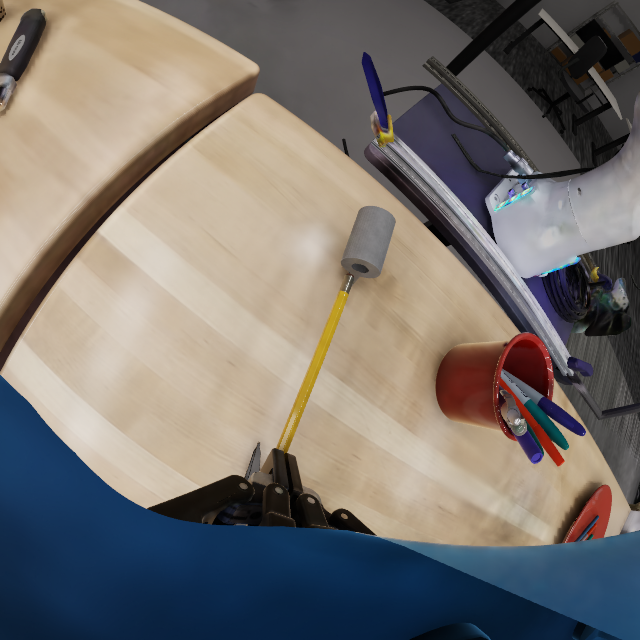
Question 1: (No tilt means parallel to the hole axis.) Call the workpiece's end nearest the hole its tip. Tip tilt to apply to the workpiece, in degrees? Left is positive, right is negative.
+2°
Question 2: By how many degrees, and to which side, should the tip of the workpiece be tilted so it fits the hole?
2° to the left
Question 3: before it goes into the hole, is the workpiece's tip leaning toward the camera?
no
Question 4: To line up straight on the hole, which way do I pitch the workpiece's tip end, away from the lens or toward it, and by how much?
Toward the lens, 5°
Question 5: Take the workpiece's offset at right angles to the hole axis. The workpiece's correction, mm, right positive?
5.1 mm
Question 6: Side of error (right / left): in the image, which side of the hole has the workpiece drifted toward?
Left
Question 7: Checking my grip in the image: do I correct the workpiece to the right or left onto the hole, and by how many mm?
Right, 5.1 mm
